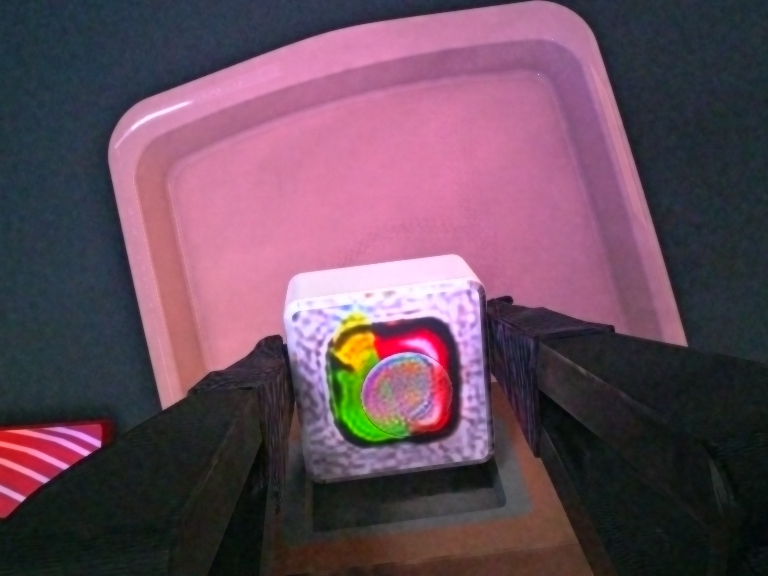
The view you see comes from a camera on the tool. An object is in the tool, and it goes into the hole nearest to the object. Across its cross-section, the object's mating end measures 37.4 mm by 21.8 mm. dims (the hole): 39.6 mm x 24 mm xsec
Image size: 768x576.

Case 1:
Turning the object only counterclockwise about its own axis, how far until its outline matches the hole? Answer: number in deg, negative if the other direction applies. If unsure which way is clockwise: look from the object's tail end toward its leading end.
-2
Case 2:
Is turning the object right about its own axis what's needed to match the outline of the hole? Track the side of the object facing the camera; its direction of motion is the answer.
no
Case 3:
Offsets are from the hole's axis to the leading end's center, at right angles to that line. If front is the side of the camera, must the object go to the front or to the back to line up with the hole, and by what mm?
To the front, 3.5 mm.
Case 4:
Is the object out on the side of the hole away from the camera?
Yes
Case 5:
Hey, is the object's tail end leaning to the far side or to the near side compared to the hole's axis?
far side
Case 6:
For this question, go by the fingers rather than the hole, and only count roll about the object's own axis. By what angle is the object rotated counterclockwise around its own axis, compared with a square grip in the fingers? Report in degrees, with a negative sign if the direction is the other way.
0
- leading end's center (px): (398, 452)
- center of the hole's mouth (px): (401, 476)
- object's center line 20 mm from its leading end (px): (389, 361)
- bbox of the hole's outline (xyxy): [304, 425, 508, 533]
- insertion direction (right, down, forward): [0.09, 0.85, 0.51]
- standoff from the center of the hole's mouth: 3.4 mm
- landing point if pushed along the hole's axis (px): (399, 464)
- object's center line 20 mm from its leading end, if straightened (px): (389, 375)
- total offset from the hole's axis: 3.5 mm
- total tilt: 16°
